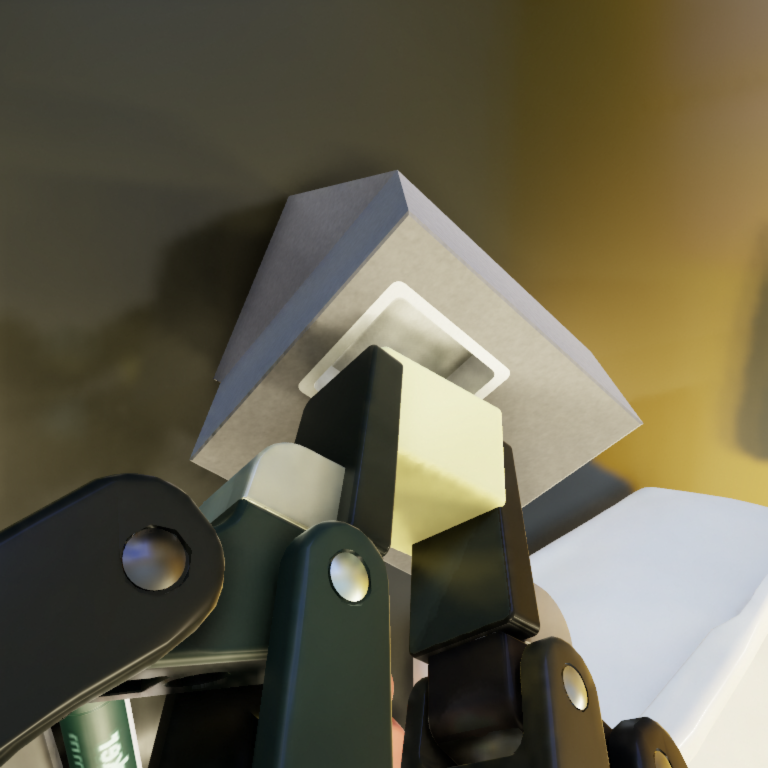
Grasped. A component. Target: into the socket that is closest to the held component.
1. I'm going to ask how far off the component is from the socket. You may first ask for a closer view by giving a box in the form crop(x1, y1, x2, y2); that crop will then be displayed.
crop(180, 180, 570, 570)
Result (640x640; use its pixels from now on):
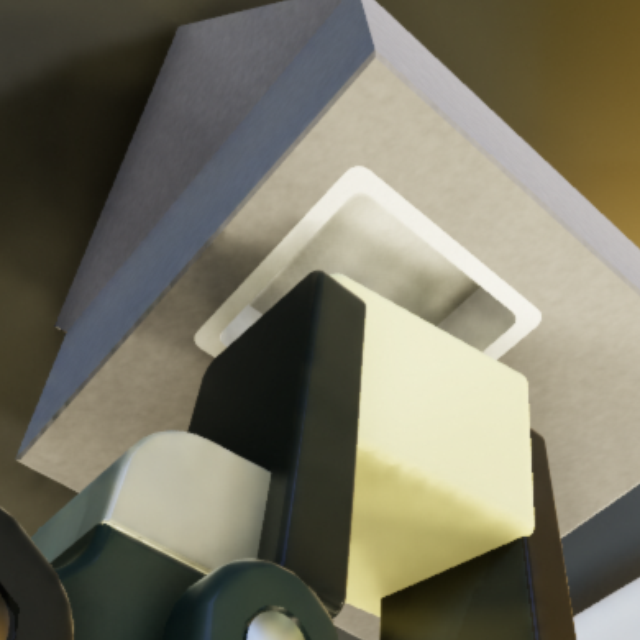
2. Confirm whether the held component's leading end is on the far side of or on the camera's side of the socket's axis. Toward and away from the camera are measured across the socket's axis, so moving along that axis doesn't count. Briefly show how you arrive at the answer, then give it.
Leading end at [372, 384], socket at [368, 329]
Gap along the axis ≈ 8.0 mm
Pushed straight in, it lands at [367, 347]
Its miss has a component of 17.9 px away from the camera
Scale that way ≈ 6.22 px/mm
Offset = 17.9 / 6.22 = 2.9 mm
So: far side
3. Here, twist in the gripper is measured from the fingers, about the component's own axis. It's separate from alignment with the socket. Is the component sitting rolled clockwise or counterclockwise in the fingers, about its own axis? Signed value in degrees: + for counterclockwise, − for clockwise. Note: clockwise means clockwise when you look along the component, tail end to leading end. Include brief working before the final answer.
Across its leading end, its midline runs from [274, 333] to [461, 430]
Square in the fingers, that would run from [285, 324] to [450, 438]
So it's rolled about 9° counterclockwise
So: 9
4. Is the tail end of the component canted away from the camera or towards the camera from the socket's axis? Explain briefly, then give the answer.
If it were straight, the component would be seen about 38° from end-on
It's seen about 48° from end-on
Its tail end leans 48 - 38 = 10° away from the camera, so its leading end points towards the camera
So: away
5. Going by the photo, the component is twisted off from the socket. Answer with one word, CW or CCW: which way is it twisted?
CCW
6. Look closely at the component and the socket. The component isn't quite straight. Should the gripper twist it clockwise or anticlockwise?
clockwise
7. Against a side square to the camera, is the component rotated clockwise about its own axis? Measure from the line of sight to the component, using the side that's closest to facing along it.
yes
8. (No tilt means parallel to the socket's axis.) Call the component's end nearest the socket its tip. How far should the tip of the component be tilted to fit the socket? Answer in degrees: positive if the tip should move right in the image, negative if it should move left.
-11°
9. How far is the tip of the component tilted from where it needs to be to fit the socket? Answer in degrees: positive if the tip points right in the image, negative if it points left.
+11°
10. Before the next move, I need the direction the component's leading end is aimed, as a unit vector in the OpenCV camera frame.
[0.13, -0.70, 0.70]
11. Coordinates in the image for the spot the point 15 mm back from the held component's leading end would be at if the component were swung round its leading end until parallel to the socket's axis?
[382, 467]
